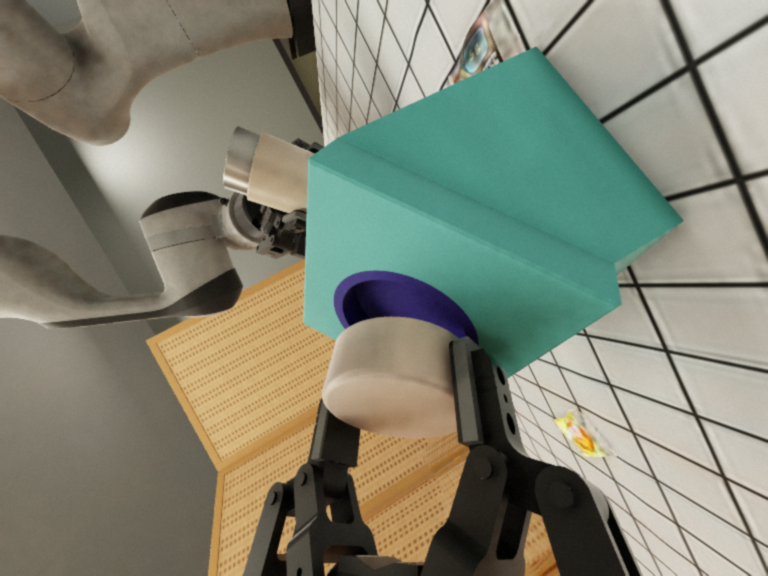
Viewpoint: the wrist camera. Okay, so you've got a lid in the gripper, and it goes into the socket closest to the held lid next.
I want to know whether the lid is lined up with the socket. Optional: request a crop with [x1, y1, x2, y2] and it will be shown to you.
[300, 180, 560, 440]
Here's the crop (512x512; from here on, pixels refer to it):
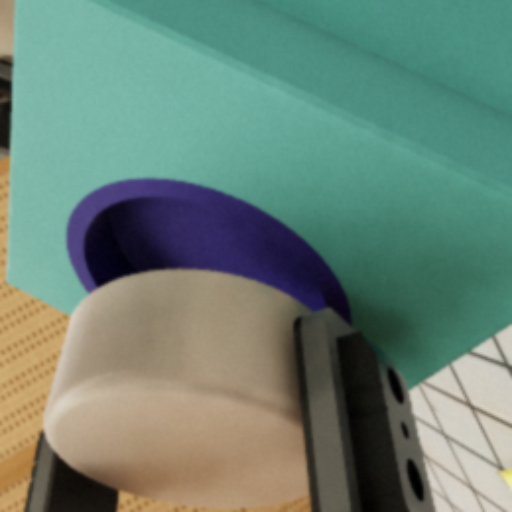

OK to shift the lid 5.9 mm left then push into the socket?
Not yet. Tilt the lid's back end 15.2 degrees left and 3.9 degrees farther from the camera, pivoting on its leading end. Then make that move, and guide it straight in.

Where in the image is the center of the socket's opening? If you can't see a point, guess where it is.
(197, 293)

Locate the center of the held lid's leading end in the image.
(198, 350)

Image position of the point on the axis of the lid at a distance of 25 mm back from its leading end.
(188, 453)

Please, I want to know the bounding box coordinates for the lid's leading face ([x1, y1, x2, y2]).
[69, 267, 333, 411]

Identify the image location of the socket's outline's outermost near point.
(230, 213)

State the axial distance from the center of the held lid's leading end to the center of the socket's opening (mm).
15.2 mm

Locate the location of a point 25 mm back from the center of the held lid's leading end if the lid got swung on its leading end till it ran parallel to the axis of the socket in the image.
(157, 445)

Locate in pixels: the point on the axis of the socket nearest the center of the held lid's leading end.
(176, 340)

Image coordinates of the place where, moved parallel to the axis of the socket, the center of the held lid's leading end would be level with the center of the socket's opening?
(218, 302)
